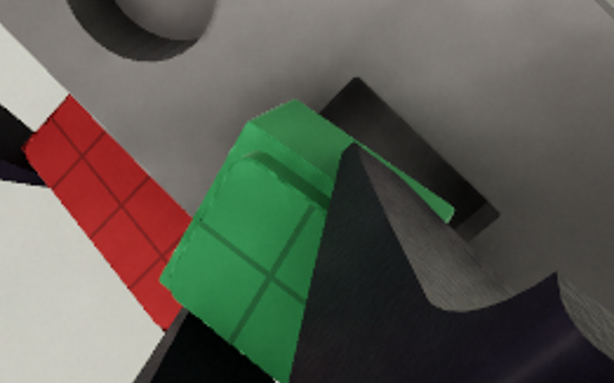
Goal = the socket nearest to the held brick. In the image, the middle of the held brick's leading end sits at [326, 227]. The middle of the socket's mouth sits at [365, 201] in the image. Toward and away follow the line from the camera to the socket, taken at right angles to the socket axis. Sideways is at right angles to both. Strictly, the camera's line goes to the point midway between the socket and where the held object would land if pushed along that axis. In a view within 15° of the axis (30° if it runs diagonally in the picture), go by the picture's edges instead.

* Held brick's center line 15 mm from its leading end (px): [293, 256]
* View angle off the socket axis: 31°
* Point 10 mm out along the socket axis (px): [348, 227]

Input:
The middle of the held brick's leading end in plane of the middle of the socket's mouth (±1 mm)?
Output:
No
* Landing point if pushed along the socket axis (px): [351, 190]
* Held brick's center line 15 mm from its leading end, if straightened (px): [294, 272]

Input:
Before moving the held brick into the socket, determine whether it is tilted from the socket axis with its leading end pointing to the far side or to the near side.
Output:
Far side

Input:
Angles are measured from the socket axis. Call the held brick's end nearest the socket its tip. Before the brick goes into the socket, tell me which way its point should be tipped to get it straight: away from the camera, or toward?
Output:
Toward

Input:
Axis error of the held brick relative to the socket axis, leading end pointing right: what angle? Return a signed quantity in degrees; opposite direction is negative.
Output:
6

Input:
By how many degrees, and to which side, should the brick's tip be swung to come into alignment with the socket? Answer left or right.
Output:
6 degrees, left

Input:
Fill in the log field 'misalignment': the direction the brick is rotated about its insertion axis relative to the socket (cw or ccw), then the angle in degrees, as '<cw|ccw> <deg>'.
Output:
ccw 14

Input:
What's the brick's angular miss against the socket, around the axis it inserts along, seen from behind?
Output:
14 degrees counterclockwise

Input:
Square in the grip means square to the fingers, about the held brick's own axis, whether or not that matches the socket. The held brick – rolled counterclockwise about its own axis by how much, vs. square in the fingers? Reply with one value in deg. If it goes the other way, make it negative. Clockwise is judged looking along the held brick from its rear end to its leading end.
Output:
16

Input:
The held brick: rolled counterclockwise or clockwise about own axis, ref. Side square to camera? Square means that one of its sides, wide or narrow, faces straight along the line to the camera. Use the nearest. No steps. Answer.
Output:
Counterclockwise
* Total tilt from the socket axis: 10°
